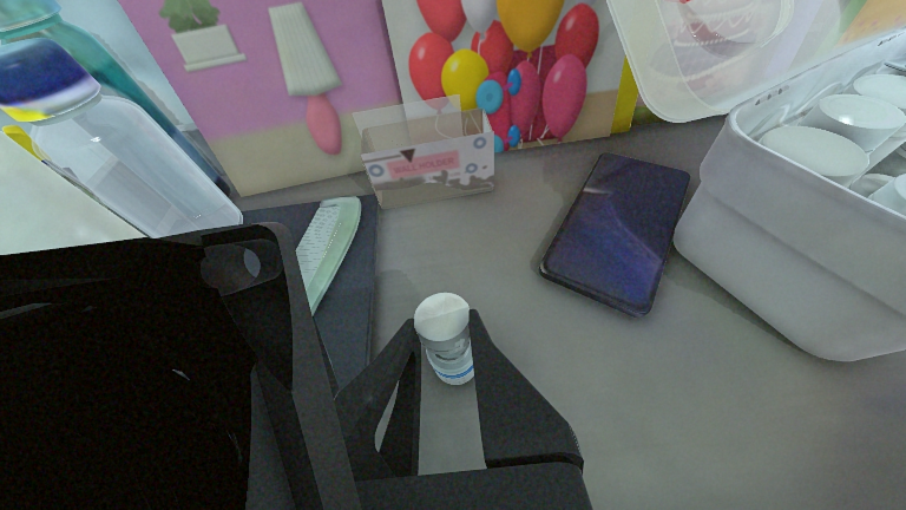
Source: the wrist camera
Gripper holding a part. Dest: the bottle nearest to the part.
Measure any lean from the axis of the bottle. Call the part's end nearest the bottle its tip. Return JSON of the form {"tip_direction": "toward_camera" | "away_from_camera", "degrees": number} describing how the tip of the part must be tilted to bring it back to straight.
{"tip_direction": "away_from_camera", "degrees": 10}

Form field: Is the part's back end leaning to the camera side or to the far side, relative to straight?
The back end leans 10° to the far side.

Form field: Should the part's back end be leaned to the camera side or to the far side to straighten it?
The back end should be leaned 10° to the camera side.
